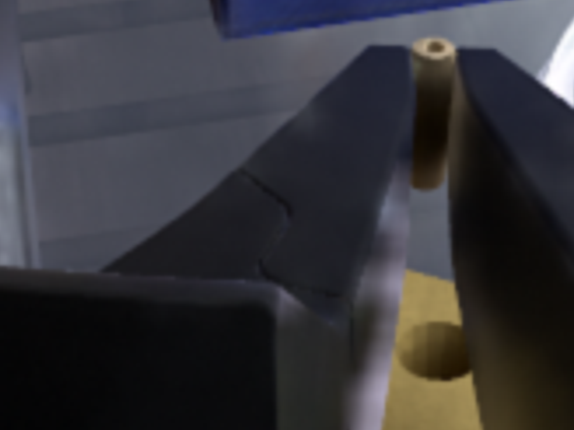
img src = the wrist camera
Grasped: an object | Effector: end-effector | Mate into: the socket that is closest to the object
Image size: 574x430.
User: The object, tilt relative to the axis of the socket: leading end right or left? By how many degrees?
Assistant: 1 degree left

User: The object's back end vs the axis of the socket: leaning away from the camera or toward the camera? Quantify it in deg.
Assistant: 1 degree toward

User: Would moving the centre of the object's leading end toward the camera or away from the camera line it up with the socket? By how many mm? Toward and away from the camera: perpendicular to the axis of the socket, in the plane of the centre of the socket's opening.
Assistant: 6 mm toward

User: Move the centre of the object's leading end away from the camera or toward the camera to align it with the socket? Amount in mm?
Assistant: 6 mm toward

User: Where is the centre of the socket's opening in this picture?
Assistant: [438, 350]

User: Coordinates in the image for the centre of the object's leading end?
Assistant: [424, 180]

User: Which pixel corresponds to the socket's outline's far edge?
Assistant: [440, 321]

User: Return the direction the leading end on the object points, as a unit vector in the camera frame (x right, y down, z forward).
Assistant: [-0.04, 0.89, 0.46]

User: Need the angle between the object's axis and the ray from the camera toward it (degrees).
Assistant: 53

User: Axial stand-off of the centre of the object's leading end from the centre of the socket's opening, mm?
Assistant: 18 mm

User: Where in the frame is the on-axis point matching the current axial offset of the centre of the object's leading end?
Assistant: [448, 216]

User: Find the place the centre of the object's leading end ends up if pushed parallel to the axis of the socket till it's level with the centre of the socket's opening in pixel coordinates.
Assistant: [417, 312]
